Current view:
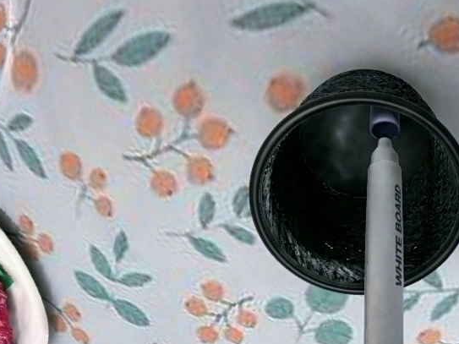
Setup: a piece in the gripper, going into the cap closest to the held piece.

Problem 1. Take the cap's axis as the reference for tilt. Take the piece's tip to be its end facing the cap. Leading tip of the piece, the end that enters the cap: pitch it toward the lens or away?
Toward the lens
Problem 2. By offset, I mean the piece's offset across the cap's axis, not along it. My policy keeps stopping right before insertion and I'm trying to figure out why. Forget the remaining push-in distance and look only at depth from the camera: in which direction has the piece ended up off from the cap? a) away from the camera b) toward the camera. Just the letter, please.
b
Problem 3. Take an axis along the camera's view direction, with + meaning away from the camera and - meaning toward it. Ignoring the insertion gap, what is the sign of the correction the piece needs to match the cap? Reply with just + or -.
+
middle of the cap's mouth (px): x=384, y=130
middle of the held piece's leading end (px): x=384, y=134
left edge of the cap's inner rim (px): x=371, y=131
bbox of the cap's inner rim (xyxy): [372, 122, 397, 139]
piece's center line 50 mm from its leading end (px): x=384, y=211
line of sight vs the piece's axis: 41 deg
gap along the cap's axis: 0.9 cm
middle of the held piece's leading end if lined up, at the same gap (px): x=385, y=143
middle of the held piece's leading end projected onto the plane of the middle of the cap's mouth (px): x=384, y=121
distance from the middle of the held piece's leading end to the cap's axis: 0.7 cm
